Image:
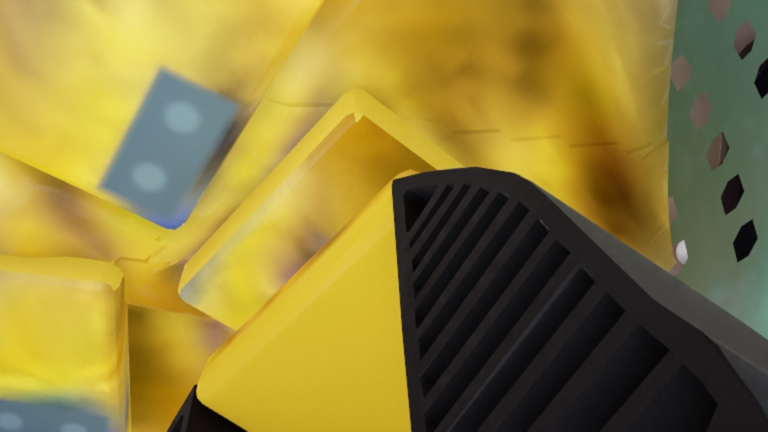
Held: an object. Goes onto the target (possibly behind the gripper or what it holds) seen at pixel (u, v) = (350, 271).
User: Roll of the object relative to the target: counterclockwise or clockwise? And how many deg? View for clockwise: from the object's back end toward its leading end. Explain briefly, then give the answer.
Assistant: Across its leading end, its midline runs from (295, 268) to (505, 412)
Matched to the target, that would run from (298, 265) to (502, 414)
So it's rolled about 2° counterclockwise
Answer: Counterclockwise, 2°
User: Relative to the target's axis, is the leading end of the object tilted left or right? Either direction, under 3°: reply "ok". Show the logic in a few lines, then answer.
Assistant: Leading end at (405, 343)
10 mm back along its center line: (394, 408)
If it were straight, that would be at (407, 409)
The difference has a component of 12.3 px left
At about 9.33 px/mm, that's 12.3 / 9.33 = 1.3 mm
Its back end leans asin(1.3 / 10) = 7° that way, so its leading end points right
Answer: Right
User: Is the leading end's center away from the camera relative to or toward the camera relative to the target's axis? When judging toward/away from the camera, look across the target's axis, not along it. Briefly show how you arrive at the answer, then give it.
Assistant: Leading end at (405, 343), target at (350, 271)
Gap along the axis ≈ 17.2 mm
Pushed straight on, it lands at (402, 252)
Its miss has a component of 20.2 px toward the camera
Scale that way ≈ 5.8 px/mm
Offset = 20.2 / 5.8 = 3.5 mm
Answer: Toward
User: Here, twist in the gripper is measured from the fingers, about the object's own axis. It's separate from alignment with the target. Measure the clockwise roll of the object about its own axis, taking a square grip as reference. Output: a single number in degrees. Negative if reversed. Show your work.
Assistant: Across its leading end, its midline runs from (295, 268) to (505, 412)
Square in the fingers, that would run from (294, 269) to (507, 411)
So it's rolled about 1° clockwise
Answer: +1
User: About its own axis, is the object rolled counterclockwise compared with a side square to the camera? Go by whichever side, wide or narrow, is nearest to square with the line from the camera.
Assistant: No
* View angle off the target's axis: 40°
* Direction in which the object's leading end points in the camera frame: [0.13, -0.58, 0.81]
